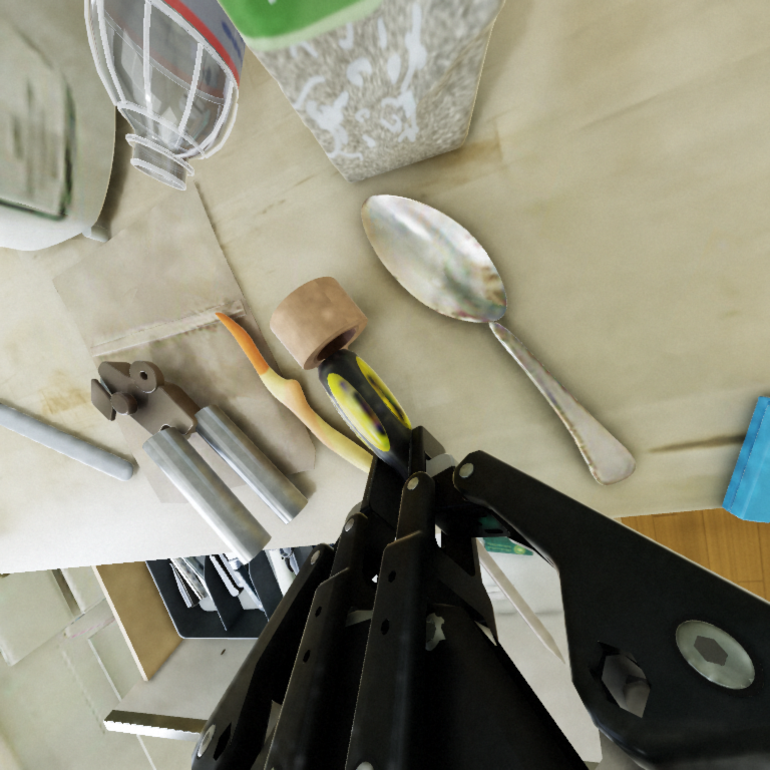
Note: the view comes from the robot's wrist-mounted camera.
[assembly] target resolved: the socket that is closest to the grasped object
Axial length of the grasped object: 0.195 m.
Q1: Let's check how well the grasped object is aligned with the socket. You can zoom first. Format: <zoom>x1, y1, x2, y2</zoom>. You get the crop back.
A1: <zoom>230, 280, 440, 490</zoom>
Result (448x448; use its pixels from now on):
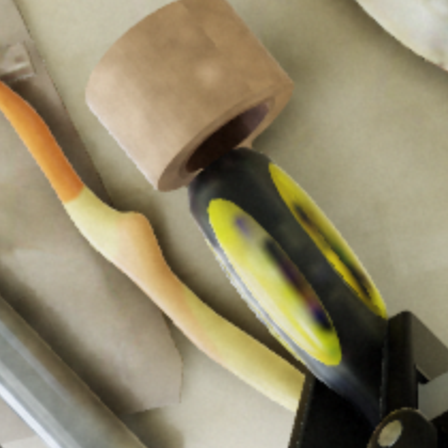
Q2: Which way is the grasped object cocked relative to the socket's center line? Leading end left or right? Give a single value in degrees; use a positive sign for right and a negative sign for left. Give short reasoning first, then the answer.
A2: Leading end at (215, 166)
50 mm back along its center line: (339, 328)
If it were straight, that would be at (343, 323)
The difference has a component of 5.3 px left
At about 4.1 px/mm, that's 5.3 / 4.1 = 1.3 mm
Its back end leans asin(1.3 / 50) = 1° that way, so its leading end points right
Answer: 1
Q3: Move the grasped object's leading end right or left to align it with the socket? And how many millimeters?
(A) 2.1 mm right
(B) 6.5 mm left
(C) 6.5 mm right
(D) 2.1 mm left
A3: C
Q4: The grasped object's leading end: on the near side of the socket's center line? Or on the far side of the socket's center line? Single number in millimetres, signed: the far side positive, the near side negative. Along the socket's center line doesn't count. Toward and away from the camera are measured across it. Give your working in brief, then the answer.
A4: Leading end at (215, 166), socket at (228, 138)
Gap along the axis ≈ 2.7 mm
Pushed straight in, it lands at (208, 157)
Its miss has a component of 2.8 px to the far side
Scale that way ≈ 0.95 px/mm
Offset = 2.8 / 0.95 = 2.9 mm
Answer: 2.9
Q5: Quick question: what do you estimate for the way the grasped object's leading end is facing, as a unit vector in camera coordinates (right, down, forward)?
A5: [-0.61, -0.79, 0.02]
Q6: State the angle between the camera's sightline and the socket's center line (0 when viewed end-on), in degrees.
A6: 77°
